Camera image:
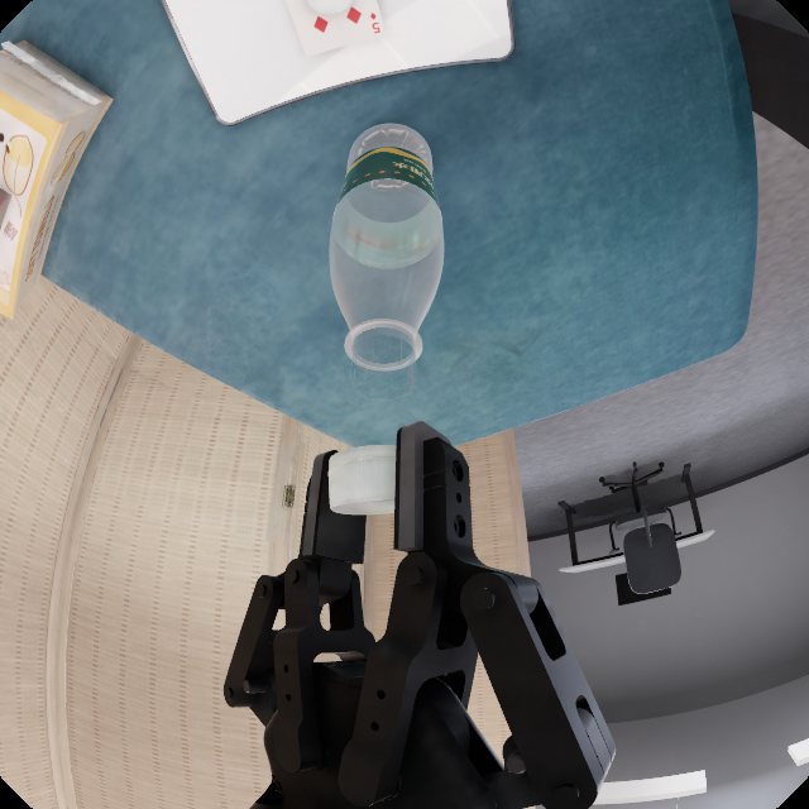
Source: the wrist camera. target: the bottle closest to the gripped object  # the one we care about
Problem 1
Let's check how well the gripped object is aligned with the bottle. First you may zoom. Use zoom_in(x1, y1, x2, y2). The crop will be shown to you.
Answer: zoom_in(280, 330, 530, 580)
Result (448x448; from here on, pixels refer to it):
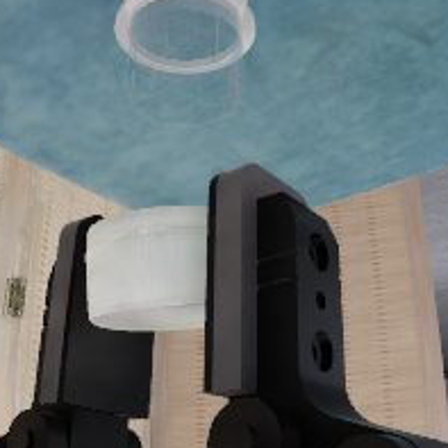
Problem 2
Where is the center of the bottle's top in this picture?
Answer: (182, 95)
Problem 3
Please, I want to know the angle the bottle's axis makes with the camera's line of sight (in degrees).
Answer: 55.7
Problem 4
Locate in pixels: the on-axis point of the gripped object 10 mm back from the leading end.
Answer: (174, 284)
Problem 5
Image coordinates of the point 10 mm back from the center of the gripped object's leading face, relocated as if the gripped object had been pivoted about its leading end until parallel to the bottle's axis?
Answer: (169, 282)
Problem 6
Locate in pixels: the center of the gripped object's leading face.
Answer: (171, 230)
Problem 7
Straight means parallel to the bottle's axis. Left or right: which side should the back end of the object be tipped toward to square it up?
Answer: Left
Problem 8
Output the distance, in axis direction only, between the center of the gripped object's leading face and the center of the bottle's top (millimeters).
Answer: 31.1
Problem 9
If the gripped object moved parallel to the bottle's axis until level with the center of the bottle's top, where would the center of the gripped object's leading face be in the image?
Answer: (175, 90)
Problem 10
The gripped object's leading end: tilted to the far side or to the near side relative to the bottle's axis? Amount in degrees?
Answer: 7.3 degrees to the near side
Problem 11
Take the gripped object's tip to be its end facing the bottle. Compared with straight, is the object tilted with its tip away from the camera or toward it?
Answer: It's tilted with its tip toward the camera.
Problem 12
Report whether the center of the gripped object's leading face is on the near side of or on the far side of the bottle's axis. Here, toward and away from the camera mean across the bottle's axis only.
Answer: near side
